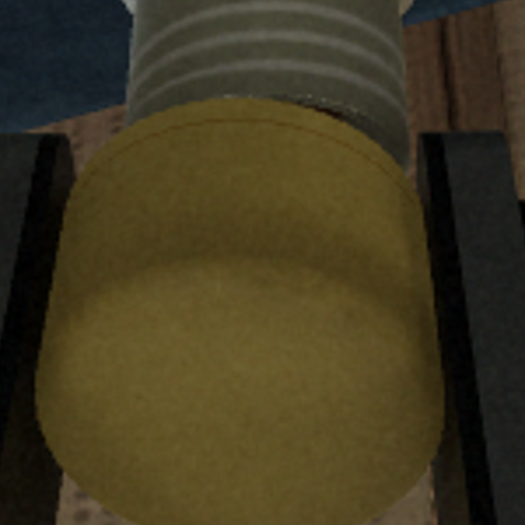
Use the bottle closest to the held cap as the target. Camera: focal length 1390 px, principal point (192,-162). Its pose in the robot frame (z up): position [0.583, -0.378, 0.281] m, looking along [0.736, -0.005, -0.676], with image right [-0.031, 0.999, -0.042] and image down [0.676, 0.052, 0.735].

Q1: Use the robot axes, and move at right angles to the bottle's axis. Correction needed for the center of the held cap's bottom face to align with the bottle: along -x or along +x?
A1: +x
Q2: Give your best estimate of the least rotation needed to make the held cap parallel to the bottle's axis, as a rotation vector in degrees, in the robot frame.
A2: [-2, 19, 0]
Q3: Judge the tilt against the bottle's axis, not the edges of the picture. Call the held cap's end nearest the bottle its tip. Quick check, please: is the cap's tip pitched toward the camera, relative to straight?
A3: No
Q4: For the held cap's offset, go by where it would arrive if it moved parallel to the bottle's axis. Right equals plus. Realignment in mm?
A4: 1.8 mm
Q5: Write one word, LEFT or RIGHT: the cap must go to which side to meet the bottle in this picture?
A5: RIGHT
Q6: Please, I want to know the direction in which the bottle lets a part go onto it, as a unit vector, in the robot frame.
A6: [0.00, 0.00, -1.00]
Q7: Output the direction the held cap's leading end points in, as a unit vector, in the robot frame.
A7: [0.33, 0.03, -0.94]
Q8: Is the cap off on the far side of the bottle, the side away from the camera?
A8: No
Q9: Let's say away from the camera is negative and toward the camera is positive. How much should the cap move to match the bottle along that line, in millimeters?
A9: -1.8 mm
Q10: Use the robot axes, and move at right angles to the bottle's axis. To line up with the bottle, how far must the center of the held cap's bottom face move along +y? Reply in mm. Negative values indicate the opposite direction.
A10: 1.9
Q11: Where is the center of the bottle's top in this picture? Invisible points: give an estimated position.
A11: (266,168)
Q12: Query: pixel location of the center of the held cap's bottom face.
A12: (244,239)
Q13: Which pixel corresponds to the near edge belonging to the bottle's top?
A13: (268,88)
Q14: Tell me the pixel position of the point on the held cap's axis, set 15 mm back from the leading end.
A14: (239,384)
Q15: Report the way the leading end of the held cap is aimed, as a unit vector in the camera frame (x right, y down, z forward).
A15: [0.06, -0.47, 0.88]
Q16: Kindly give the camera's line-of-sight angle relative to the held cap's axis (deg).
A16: 44.0 degrees
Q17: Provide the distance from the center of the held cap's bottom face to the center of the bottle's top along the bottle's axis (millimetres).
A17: 7.8 mm
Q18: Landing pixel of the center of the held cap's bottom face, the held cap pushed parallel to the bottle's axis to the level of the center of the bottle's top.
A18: (246,157)
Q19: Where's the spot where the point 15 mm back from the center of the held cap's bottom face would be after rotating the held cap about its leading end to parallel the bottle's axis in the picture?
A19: (241,420)
